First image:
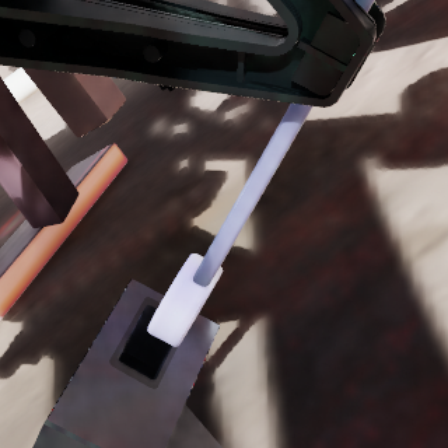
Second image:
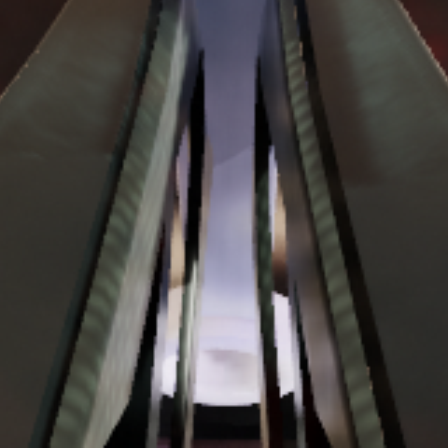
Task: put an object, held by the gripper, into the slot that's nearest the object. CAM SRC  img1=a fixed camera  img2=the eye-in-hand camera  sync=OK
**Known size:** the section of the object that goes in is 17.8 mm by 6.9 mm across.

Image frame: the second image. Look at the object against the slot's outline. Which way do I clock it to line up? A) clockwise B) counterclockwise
B
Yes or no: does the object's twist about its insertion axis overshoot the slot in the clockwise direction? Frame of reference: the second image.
Yes
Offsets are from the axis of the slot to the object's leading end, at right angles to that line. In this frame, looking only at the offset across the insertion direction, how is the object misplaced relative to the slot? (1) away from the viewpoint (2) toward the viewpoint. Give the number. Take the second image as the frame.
1
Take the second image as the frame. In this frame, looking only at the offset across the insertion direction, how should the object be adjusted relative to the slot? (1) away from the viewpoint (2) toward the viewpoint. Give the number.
2
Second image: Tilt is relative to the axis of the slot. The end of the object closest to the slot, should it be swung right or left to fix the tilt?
It should be swung left.
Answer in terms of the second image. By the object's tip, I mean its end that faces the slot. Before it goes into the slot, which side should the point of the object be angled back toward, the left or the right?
It should be angled back toward the left.
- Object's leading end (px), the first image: (165, 333)
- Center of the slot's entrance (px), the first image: (151, 341)
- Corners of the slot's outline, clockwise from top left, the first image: (147, 303), (184, 323), (155, 381), (115, 360)
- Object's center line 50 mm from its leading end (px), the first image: (286, 122)
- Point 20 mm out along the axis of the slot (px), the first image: (189, 270)
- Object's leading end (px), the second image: (224, 381)
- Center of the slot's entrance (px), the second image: (222, 407)
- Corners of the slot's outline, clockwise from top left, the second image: (134, 372), (307, 376), (312, 440), (133, 437)
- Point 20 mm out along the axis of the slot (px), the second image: (243, 332)
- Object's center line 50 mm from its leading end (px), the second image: (217, 127)
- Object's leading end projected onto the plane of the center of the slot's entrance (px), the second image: (221, 393)
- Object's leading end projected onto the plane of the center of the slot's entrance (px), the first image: (159, 345)
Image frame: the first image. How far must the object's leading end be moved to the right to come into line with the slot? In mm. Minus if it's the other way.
-1.9
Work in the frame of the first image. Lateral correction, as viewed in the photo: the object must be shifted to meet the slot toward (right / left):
Left
